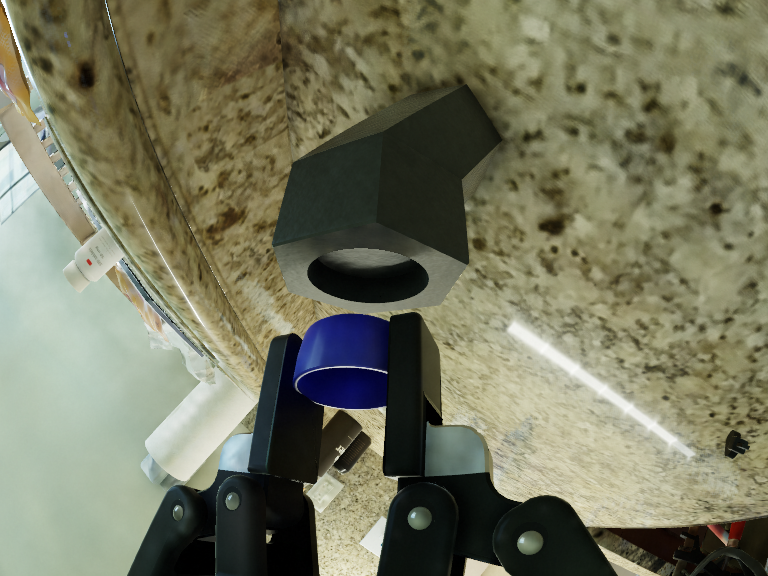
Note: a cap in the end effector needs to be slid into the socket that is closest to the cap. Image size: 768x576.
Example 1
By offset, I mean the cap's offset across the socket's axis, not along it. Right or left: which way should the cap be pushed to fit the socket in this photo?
It should be pushed to the right.

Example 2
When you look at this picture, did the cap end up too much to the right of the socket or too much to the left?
left

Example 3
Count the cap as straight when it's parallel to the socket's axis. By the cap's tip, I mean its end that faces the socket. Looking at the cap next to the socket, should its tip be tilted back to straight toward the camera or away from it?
Its tip should be tilted back toward the camera.

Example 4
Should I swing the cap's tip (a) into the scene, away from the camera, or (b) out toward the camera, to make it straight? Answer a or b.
b

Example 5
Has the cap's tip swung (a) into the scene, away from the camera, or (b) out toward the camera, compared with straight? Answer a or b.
a
